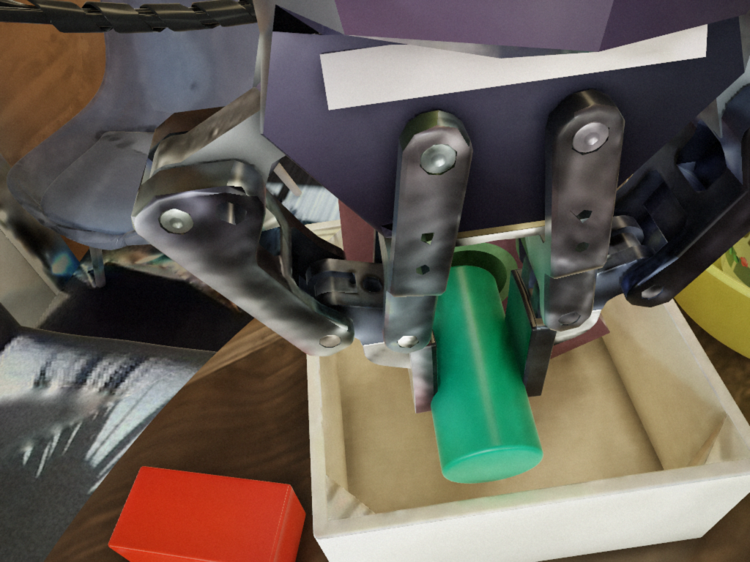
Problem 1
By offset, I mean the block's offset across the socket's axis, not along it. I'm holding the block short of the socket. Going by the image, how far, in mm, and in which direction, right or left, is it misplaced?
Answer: 2 mm, left

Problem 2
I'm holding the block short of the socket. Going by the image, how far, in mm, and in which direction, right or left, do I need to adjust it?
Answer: 2 mm, right

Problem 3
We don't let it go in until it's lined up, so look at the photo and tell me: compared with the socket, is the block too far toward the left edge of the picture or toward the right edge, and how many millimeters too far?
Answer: Toward the left edge, 2 mm

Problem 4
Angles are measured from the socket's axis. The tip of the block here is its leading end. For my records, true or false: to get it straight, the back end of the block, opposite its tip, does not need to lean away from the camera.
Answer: True

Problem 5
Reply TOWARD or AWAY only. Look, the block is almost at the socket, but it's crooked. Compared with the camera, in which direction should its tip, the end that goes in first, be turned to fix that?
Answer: AWAY
